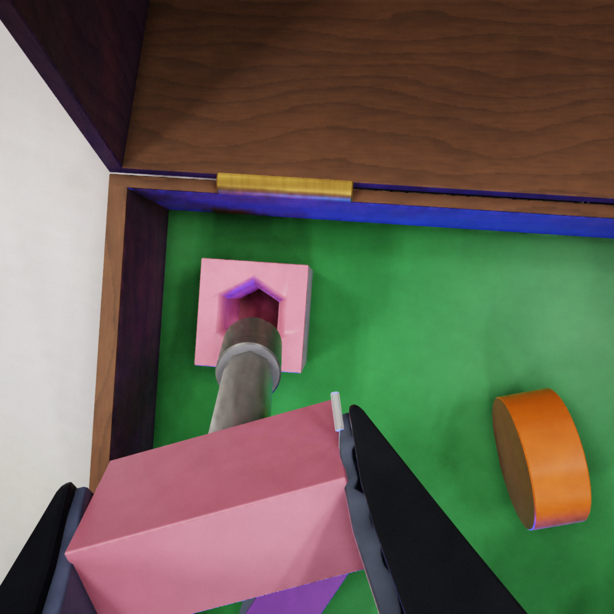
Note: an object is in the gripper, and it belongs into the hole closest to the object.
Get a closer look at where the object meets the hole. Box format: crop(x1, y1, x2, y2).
crop(150, 210, 410, 470)
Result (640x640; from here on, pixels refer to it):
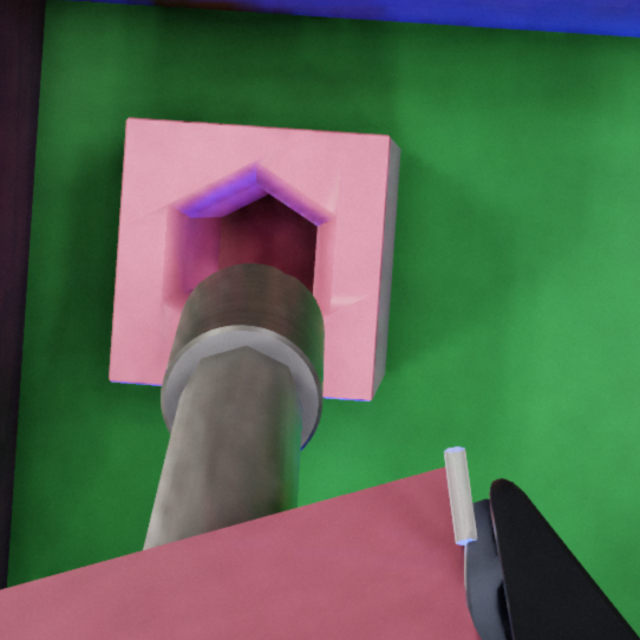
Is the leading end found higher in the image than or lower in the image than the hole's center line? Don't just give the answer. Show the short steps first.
Leading end at (252, 330), hole at (248, 259)
Gap along the axis ≈ 30.3 mm
Pushed straight in, it lands at (292, 308)
Its miss has a component of 49.1 px down in the image
Scale that way ≈ 10.26 px/mm
Offset = 49.1 / 10.26 = 4.8 mm
Answer: lower
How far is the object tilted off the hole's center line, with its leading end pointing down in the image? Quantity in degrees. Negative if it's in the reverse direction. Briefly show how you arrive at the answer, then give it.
Leading end at (252, 330)
30 mm back along its center line: (225, 508)
If it were straight, that would be at (186, 366)
The difference has a component of 145.1 px down in the image
At about 16.55 px/mm, that's 145.1 / 16.55 = 8.8 mm
Its rear end leans asin(8.8 / 30) = 17° that way, so its leading end points up in the image
Answer: -17
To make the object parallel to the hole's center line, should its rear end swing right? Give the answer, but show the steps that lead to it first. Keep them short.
Leading end at (252, 330)
30 mm back along its center line: (225, 508)
If it were straight, that would be at (186, 366)
The difference has a component of 35.2 px right
At about 16.48 px/mm, that's 35.2 / 16.48 = 2.1 mm
Its rear end leans asin(2.1 / 30) = 4° that way, so its leading end points left
Answer: no
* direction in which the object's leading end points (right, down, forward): [-0.03, -0.30, 0.95]
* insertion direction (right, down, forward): [0.05, -0.01, 1.00]
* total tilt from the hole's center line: 18°
